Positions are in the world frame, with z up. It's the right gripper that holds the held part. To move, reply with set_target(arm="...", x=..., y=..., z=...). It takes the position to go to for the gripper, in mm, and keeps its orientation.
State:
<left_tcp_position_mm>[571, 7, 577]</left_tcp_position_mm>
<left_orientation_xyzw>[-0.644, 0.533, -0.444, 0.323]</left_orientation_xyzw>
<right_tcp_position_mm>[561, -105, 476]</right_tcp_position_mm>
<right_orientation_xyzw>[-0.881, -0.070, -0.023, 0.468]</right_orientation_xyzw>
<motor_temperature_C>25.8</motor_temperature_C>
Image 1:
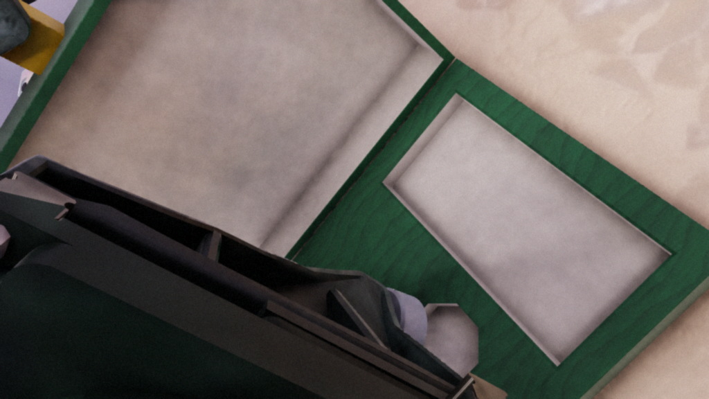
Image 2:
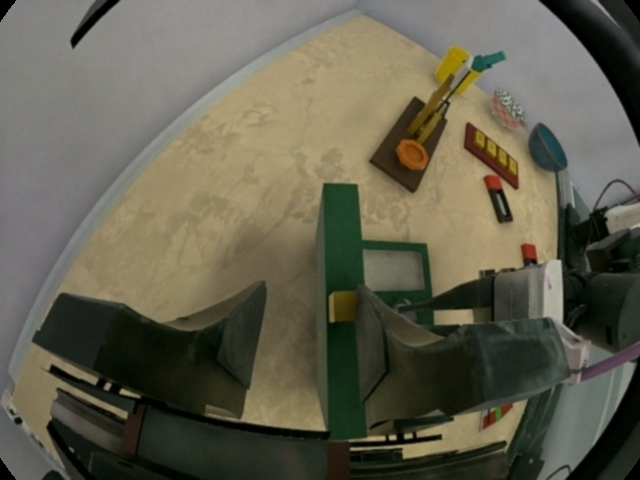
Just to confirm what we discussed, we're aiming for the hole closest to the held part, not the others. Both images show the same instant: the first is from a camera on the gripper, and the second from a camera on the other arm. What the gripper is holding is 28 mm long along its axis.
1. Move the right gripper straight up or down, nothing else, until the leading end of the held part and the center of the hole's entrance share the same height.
set_target(arm="right", x=561, y=-105, z=464)
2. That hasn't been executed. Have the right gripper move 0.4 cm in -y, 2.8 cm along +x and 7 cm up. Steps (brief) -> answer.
Now at [561, -105, 476]
Move by [28, -4, 70]
x: 561 + 28 = 589
y: -105 - 4 = -109
z: 476 + 70 = 546
Final answer: set_target(arm="right", x=589, y=-109, z=546)
